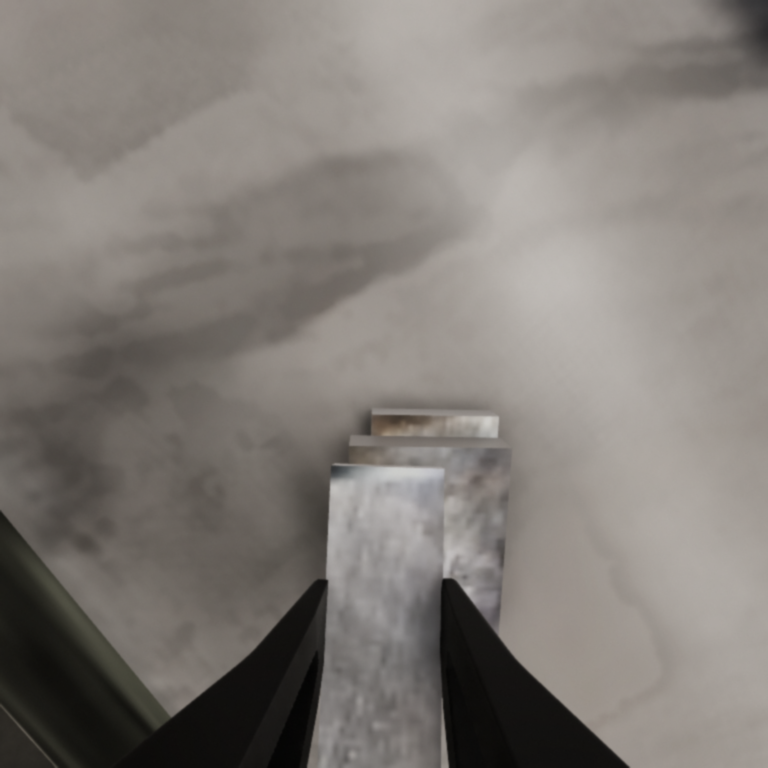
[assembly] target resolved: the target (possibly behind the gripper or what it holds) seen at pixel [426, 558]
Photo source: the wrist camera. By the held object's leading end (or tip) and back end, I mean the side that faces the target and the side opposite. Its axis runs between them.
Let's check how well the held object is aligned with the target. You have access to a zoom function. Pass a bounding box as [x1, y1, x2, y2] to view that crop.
[180, 298, 650, 768]
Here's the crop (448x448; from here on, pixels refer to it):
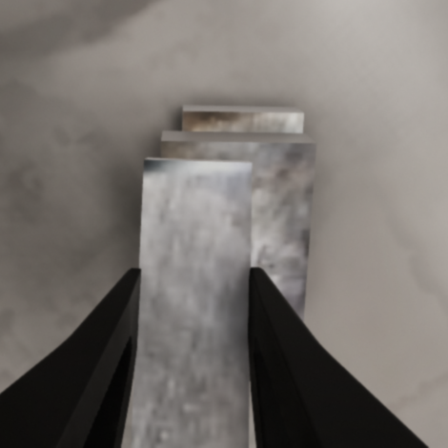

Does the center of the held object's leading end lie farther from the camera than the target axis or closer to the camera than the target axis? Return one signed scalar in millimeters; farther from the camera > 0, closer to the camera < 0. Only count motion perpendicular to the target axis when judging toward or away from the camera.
-2.9

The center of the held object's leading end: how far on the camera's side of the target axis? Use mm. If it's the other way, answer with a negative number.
2.9

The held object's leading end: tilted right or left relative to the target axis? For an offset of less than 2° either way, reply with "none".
none

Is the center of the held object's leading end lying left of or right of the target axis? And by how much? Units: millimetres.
14.2 mm left

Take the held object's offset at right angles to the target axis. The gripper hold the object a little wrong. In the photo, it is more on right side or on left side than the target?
Left side

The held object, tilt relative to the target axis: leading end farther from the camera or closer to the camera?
Farther

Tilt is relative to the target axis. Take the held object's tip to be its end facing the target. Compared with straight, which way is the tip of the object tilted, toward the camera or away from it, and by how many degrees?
Away from the camera, 16°
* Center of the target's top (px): x=234, y=247
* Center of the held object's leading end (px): x=194, y=298
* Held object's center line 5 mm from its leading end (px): x=193, y=305
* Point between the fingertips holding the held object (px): x=194, y=287
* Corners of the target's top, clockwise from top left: x=159, y=139, x=317, y=142, x=302, y=346, x=156, y=346
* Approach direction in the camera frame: [-0.04, -0.15, 0.99]
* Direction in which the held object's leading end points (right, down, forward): [0.02, 0.13, 0.99]
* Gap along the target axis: 25.5 mm
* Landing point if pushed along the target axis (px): x=191, y=246
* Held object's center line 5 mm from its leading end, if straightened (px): x=194, y=311
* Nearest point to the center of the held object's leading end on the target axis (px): x=247, y=299
